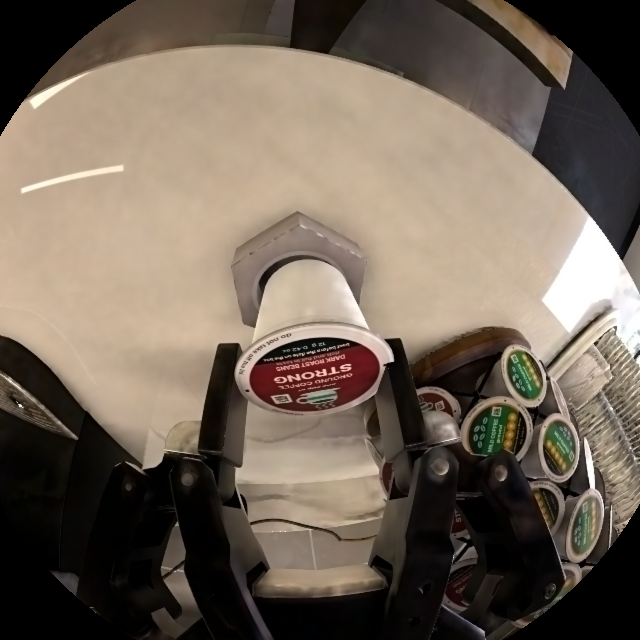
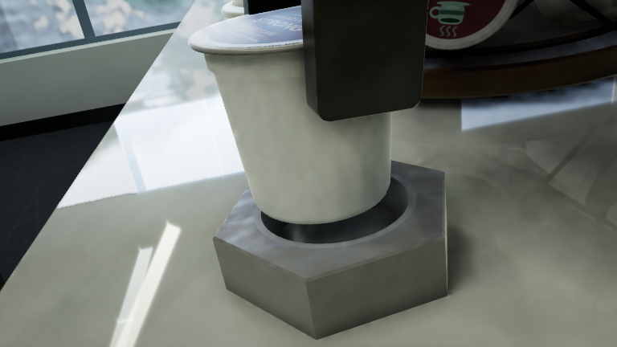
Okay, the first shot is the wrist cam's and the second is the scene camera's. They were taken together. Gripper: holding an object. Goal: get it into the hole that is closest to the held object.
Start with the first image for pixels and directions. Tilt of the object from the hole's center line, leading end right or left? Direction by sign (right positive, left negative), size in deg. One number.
1.2
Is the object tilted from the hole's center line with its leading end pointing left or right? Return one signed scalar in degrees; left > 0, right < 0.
-1.2
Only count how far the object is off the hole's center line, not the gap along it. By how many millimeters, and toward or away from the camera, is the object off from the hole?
2.0 mm toward the camera.
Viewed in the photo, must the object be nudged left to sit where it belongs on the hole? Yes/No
Yes
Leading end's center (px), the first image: [305, 294]
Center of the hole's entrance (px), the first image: [300, 294]
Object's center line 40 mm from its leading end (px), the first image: [314, 370]
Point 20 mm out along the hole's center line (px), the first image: [303, 324]
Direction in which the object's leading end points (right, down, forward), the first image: [-0.11, -0.68, 0.72]
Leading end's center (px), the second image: [321, 190]
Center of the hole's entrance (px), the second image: [333, 202]
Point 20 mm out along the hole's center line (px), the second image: [323, 132]
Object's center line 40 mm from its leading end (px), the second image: [300, 40]
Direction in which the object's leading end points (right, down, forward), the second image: [0.13, 0.89, 0.44]
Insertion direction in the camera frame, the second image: [0.15, 0.89, 0.43]
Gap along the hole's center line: 3.3 mm
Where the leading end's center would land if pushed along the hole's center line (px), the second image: [323, 200]
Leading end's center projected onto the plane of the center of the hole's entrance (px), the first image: [305, 289]
